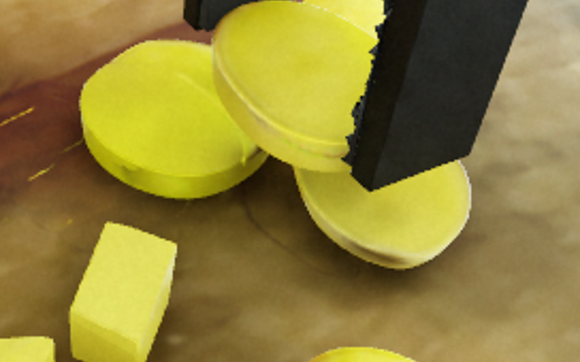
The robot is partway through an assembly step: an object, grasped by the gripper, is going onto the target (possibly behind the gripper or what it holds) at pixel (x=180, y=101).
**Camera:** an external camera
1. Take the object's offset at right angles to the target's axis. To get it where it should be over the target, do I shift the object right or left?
left
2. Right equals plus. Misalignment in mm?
30.3 mm
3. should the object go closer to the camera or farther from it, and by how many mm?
farther from the camera, 16.5 mm
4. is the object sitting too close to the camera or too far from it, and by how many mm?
too close to the camera, 16.5 mm
